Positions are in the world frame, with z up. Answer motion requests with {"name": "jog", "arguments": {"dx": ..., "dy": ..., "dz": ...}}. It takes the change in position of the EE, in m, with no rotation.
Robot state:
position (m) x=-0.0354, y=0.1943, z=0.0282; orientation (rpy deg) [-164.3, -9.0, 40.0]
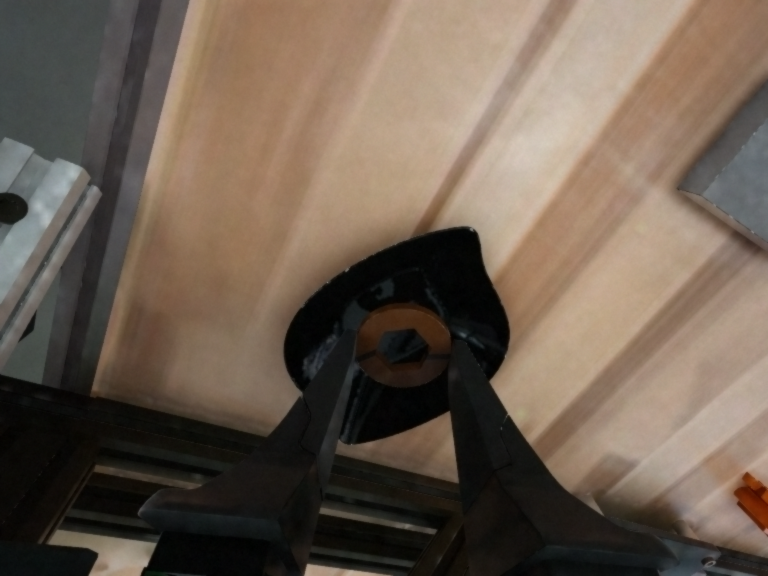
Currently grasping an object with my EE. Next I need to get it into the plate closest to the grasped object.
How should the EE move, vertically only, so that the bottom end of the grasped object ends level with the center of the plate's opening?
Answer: {"name": "jog", "arguments": {"dx": 0.0000, "dy": 0.0000, "dz": -0.0034}}
